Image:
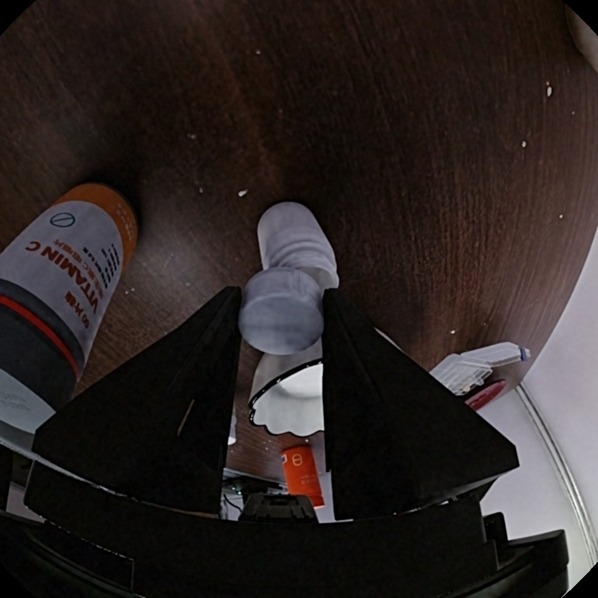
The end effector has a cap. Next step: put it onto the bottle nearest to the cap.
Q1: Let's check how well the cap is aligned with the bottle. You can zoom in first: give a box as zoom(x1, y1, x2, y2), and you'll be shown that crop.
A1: zoom(180, 190, 360, 370)
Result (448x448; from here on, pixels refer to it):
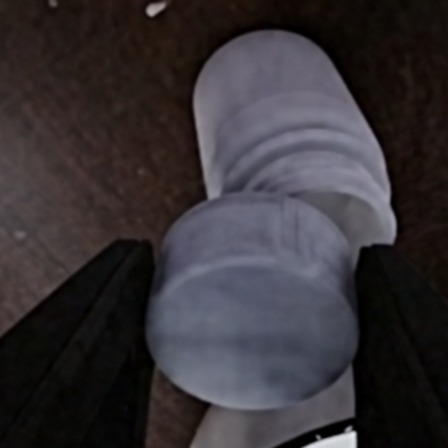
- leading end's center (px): [255, 273]
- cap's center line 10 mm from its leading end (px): [252, 318]
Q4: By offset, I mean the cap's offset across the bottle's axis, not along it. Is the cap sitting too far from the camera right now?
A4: No
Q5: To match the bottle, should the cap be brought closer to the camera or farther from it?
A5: Farther
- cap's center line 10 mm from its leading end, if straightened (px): [265, 320]
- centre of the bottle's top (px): [320, 249]
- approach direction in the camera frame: [-0.19, -0.66, 0.73]
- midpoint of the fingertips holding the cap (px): [254, 279]
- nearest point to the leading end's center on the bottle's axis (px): [327, 270]
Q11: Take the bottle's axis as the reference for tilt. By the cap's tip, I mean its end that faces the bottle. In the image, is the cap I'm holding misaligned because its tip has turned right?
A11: Yes
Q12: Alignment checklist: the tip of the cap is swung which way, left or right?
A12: right
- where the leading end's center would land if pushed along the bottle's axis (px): [250, 252]
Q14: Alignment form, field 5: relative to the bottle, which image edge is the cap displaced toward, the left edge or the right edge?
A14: Left edge
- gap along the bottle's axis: 5 mm
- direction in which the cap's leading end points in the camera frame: [-0.01, -0.62, 0.78]
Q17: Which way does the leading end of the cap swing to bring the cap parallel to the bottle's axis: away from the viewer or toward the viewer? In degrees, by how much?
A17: toward, 5.8°
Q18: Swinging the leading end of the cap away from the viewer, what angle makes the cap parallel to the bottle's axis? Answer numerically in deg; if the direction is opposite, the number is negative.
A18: -5.8
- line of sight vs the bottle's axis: 42.2°
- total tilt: 11.0°
